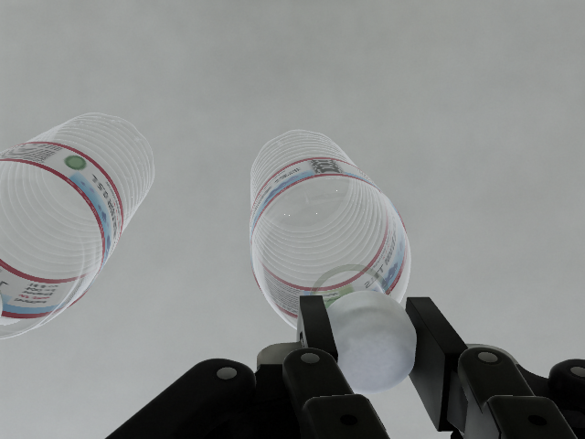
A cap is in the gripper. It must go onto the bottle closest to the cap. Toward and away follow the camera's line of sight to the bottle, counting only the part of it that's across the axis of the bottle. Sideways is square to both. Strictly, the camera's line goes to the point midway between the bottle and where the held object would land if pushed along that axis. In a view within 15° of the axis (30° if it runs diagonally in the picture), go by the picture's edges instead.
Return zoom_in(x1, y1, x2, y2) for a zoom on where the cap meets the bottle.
zoom_in(290, 270, 430, 410)
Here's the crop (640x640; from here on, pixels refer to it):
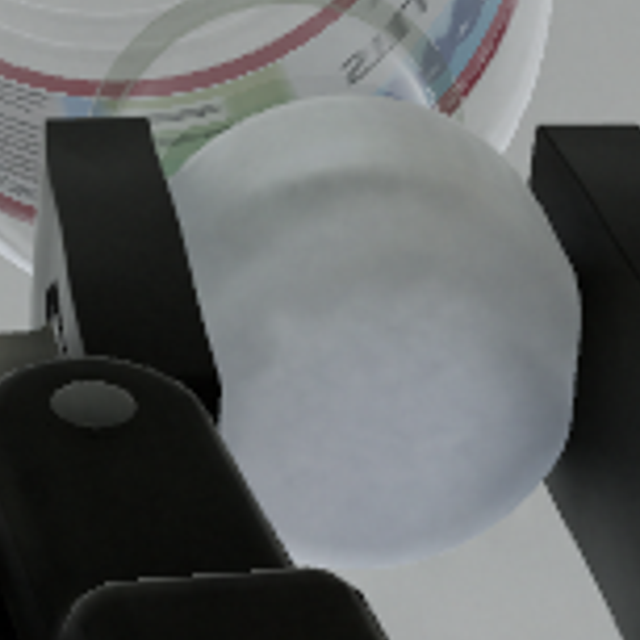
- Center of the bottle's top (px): (303, 226)
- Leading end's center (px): (338, 295)
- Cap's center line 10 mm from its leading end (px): (367, 367)
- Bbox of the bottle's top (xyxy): [138, 74, 468, 372]
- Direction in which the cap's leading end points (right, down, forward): [-0.05, -0.24, 0.97]
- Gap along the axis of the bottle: 6 mm
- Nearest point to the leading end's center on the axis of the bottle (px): (322, 274)
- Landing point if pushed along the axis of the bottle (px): (318, 247)

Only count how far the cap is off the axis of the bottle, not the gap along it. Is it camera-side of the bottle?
No.

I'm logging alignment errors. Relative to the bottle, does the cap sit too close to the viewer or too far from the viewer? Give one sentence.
It sits too far from the viewer.

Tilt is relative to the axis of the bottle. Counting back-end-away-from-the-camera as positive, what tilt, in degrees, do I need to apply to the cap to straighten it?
5 degrees
